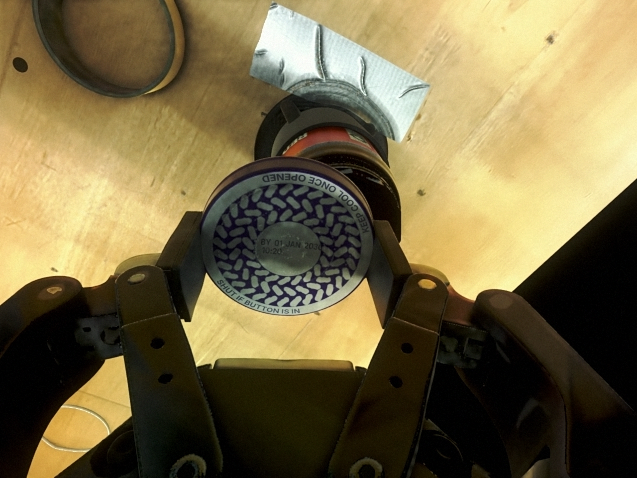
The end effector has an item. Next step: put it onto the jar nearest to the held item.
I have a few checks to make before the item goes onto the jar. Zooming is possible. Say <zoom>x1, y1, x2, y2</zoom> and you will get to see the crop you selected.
<zoom>70, 30, 440, 400</zoom>
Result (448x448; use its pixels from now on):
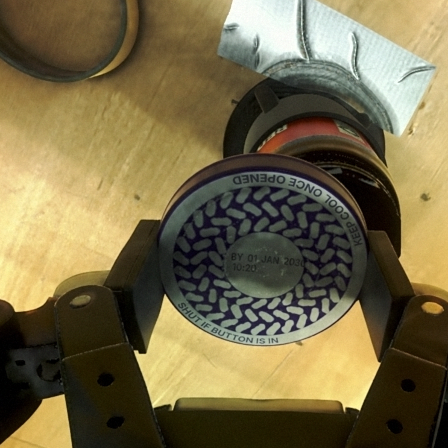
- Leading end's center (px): (264, 252)
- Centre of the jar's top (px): (327, 246)
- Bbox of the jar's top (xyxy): [252, 173, 401, 308]
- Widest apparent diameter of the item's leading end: 209 px
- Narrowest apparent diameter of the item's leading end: 177 px
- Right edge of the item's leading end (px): (367, 241)
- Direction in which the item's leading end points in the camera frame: [-0.05, -0.53, 0.84]
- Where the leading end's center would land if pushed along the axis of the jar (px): (266, 218)
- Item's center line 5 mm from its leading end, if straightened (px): (264, 259)
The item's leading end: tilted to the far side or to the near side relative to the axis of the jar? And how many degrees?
Near side, 5 degrees
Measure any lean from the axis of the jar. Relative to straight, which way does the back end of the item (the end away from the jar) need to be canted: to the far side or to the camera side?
Camera side
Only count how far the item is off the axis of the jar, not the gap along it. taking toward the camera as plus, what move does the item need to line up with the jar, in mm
-15 mm
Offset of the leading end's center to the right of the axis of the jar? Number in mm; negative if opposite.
-22
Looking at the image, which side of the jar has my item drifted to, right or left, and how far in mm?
Left, 22 mm
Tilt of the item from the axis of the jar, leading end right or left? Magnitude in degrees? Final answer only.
Right, 1 degree
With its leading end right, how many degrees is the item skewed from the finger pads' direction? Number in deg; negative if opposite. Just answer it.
0
